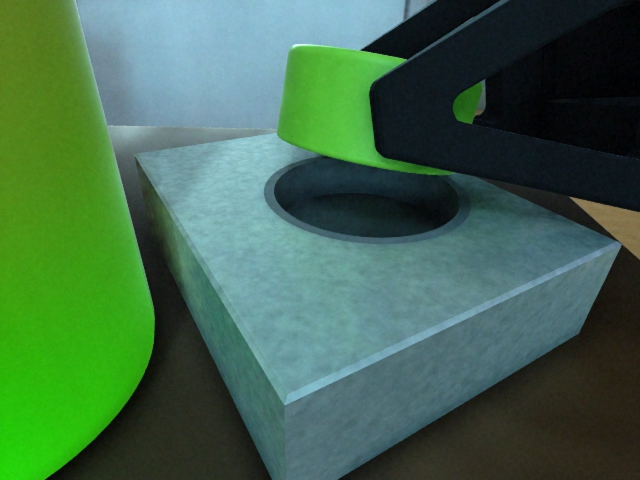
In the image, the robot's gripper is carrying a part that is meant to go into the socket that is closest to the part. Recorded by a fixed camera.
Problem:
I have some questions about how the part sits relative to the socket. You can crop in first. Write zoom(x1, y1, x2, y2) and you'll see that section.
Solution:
zoom(170, 0, 550, 380)
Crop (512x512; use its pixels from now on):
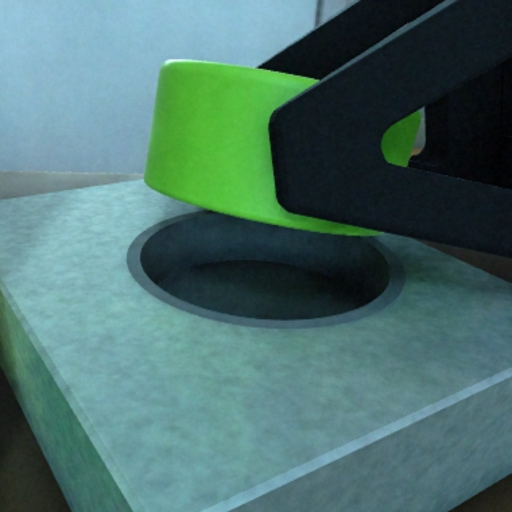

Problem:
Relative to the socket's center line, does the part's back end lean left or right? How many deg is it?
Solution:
right, 7°

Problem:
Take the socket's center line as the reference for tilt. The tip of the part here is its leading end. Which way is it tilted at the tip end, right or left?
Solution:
left

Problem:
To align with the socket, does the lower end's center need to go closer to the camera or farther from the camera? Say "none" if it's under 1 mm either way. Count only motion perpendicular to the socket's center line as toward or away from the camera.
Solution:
closer

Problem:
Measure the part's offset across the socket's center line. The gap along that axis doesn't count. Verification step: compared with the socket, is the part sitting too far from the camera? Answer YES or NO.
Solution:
YES

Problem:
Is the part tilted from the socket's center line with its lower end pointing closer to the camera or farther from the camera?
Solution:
closer

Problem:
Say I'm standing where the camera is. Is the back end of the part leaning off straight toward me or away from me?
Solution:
Away
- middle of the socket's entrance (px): (263, 255)
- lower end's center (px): (264, 204)
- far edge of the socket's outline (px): (267, 212)
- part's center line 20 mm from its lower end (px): (287, 97)
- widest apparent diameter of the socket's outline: 251 px
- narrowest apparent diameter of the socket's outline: 106 px
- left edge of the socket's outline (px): (142, 245)
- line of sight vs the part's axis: 83°
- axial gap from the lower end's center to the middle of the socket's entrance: 9 mm
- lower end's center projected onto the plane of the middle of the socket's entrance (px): (260, 247)
